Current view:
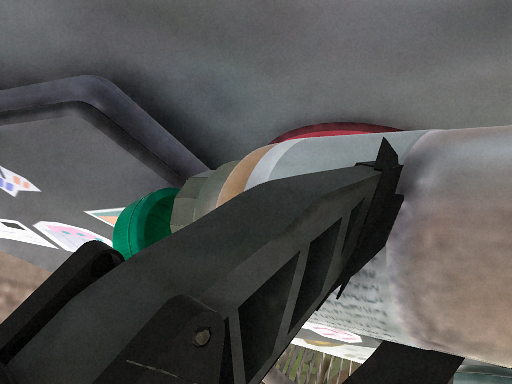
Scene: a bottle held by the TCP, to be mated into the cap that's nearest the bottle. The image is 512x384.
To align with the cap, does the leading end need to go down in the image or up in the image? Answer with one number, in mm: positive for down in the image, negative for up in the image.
3.3
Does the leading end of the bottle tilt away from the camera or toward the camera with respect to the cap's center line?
away
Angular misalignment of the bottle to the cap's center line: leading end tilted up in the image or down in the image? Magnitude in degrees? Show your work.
Leading end at (209, 220)
50 mm back along its center line: (326, 229)
If it were straight, that would be at (326, 185)
The difference has a component of 42.6 px down in the image
At about 3.46 px/mm, that's 42.6 / 3.46 = 12.3 mm
Its back end leans asin(12.3 / 50) = 14° that way, so its leading end points up in the image
=> up, 14°
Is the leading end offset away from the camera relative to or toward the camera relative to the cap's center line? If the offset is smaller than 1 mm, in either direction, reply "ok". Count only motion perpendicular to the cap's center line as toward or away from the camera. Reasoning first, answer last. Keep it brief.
Leading end at (209, 220), cap at (180, 238)
Gap along the axis ≈ 23.0 mm
Pushed straight in, it lands at (168, 232)
Its miss has a component of 9.9 px toward the camera
Scale that way ≈ 2.01 px/mm
Offset = 9.9 / 2.01 = 4.9 mm
=> toward
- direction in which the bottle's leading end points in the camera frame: [-0.73, -0.02, 0.68]
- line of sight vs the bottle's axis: 42°
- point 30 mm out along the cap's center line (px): (235, 222)
